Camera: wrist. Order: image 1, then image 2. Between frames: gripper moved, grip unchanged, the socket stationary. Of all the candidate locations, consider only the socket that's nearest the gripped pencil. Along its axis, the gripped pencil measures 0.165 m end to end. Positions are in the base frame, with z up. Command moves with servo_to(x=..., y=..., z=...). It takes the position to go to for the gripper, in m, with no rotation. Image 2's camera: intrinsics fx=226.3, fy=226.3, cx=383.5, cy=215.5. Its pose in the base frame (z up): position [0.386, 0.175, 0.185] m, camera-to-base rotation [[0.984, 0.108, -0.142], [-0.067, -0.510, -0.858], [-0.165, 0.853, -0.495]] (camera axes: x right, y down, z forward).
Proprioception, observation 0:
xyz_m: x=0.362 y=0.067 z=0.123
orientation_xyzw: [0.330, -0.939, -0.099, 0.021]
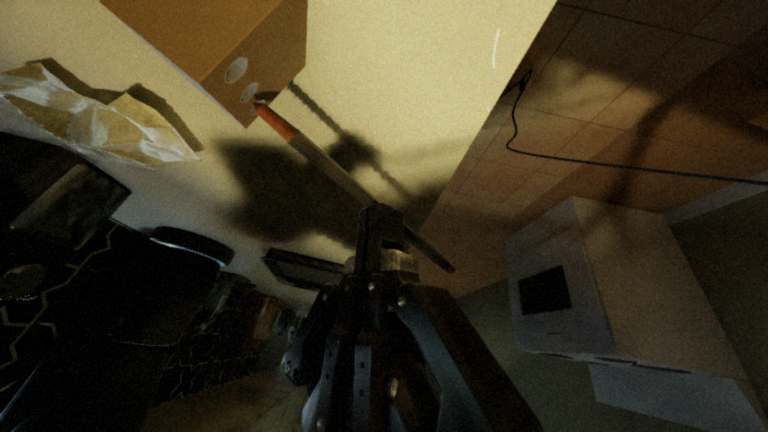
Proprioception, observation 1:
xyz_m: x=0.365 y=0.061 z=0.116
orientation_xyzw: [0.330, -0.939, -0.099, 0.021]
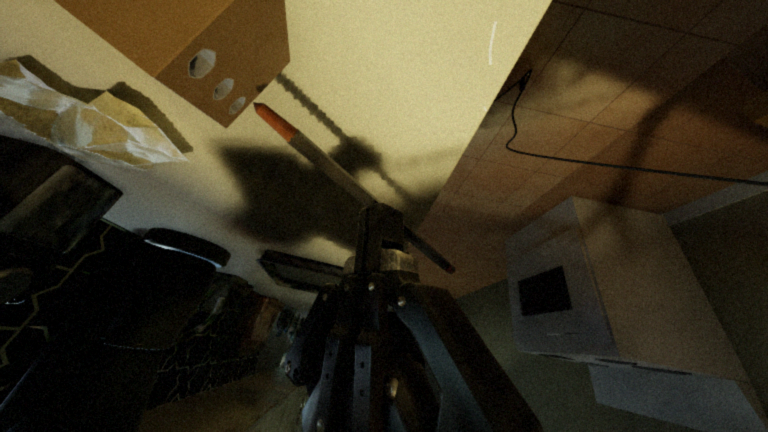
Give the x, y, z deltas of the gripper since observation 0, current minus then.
x=0.003 y=-0.006 z=-0.007
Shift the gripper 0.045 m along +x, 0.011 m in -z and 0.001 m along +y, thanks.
servo_to(x=0.410, y=0.062, z=0.105)
